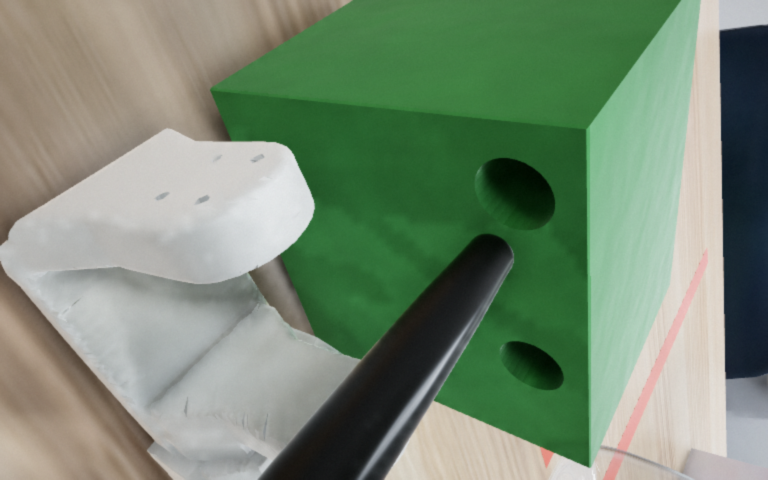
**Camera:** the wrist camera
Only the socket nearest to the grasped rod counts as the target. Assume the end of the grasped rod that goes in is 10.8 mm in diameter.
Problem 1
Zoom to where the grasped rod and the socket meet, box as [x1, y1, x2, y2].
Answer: [290, 110, 610, 430]
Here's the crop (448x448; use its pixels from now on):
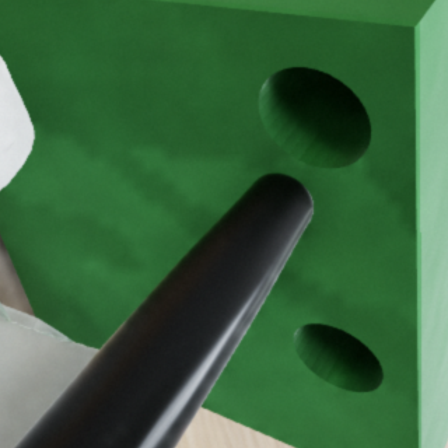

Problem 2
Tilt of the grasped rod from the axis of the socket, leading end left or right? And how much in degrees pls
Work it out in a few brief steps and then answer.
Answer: Leading end at (290, 190)
30 mm back along its center line: (135, 397)
If it were straight, that would be at (137, 397)
The difference has a component of 1.1 px left
At about 11.56 px/mm, that's 1.1 / 11.56 = 0.1 mm
Its tail end leans asin(0.1 / 30) = 0° that way
Final answer: 0 degrees

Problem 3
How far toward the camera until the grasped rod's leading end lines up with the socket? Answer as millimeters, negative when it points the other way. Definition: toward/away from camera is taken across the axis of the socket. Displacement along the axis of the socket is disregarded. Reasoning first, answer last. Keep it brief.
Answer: Leading end at (290, 190), socket at (312, 119)
Gap along the axis ≈ 6.8 mm
Pushed straight in, it lands at (317, 153)
Its miss has a component of 25.4 px away from the camera
Scale that way ≈ 6.47 px/mm
Offset = 25.4 / 6.47 = 3.9 mm
Final answer: 3.9

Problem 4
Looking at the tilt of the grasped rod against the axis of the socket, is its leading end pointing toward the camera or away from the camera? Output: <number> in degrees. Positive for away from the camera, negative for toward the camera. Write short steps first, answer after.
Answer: If it were straight, the grasped rod would be seen about 48° from end-on
It's seen about 49° from end-on
Its tail end leans 49 - 48 = 1° away from the camera, so its leading end points toward the camera
Final answer: -1
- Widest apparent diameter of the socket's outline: 122 px
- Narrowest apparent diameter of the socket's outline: 89 px
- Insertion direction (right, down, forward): [0.56, -0.60, 0.57]
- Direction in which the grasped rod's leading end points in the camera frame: [0.56, -0.60, 0.56]
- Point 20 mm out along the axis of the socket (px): (222, 235)
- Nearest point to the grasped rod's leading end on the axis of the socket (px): (285, 155)
